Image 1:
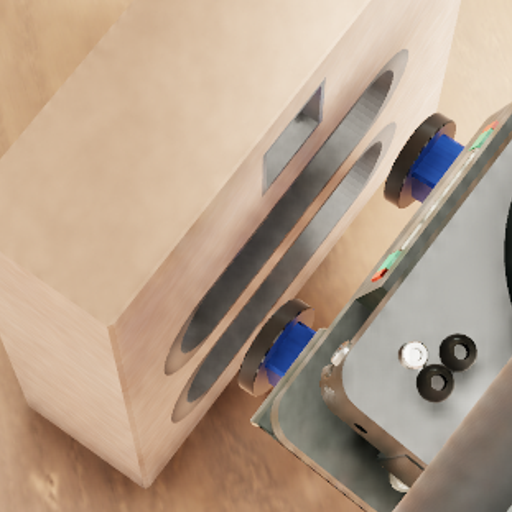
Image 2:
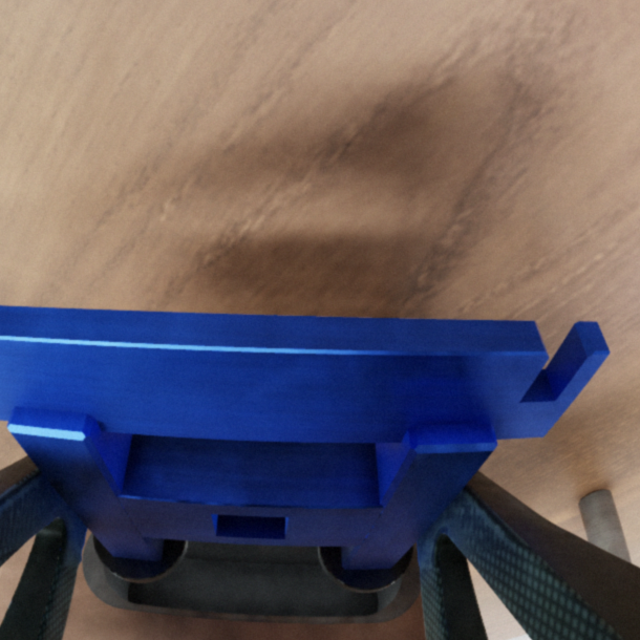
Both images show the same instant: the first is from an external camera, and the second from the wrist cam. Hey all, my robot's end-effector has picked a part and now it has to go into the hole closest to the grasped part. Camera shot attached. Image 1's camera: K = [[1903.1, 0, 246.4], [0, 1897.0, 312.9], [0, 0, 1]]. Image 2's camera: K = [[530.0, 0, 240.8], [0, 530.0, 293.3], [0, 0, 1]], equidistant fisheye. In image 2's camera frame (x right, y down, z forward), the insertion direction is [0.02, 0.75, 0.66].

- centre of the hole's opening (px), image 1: [289, 210]
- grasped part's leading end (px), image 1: [341, 247]
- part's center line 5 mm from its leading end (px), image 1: [361, 260]
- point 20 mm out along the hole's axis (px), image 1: [366, 262]
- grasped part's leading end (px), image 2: [252, 547]
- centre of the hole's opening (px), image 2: [251, 568]
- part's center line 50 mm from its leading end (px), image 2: [251, 457]
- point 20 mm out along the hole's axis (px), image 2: [251, 539]
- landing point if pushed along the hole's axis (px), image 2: [252, 566]
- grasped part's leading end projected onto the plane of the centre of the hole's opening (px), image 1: [289, 212]

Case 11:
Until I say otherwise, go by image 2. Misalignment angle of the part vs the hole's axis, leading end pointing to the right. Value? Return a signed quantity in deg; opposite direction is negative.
0.0

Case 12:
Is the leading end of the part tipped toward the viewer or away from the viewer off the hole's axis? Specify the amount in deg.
away, 5.4 deg

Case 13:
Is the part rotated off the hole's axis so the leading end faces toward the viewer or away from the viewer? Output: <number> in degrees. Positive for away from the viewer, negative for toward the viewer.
5.4

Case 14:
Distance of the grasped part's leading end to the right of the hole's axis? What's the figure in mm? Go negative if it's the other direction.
0

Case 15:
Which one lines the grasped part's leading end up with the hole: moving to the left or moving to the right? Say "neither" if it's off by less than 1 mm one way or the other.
neither

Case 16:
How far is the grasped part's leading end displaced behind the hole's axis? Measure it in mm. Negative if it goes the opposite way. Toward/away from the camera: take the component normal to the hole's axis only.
1

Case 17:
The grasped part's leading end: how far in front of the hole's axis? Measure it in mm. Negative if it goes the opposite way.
-1

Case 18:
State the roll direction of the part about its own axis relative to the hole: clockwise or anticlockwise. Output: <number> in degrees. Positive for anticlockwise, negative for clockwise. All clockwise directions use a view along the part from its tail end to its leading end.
0.6

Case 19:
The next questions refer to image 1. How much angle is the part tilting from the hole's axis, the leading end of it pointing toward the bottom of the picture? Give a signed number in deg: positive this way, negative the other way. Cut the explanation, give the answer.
1.3

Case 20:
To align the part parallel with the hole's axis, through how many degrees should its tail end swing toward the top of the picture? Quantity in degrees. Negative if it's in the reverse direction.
-1.3
